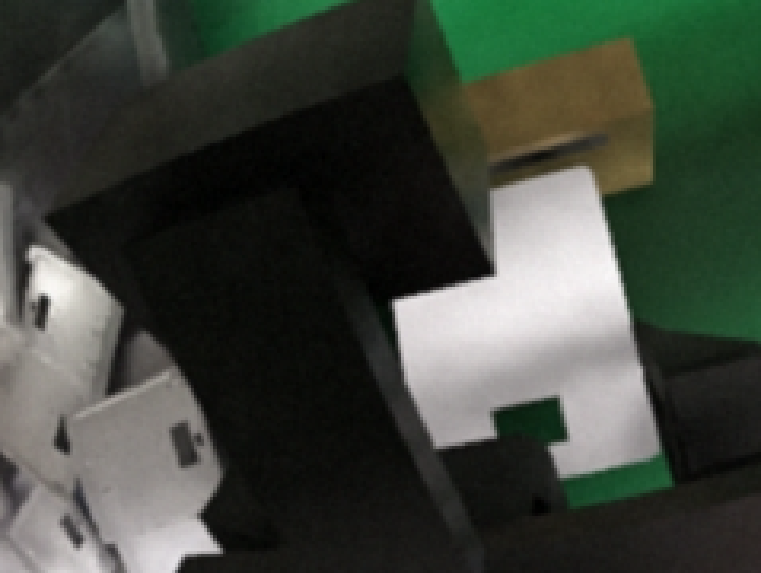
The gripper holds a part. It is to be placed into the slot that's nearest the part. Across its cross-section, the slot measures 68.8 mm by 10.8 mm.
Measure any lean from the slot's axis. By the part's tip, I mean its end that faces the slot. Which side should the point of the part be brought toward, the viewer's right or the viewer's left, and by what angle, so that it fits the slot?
The viewer's left, 2°
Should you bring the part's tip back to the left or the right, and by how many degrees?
The left, 2°
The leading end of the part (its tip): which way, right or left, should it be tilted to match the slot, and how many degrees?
Left, 2°
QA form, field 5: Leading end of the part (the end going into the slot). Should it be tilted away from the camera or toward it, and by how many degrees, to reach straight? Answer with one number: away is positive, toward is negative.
-7°
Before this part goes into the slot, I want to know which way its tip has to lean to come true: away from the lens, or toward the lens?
Toward the lens
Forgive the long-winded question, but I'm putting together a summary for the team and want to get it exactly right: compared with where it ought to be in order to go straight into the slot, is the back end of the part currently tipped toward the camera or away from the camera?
Toward
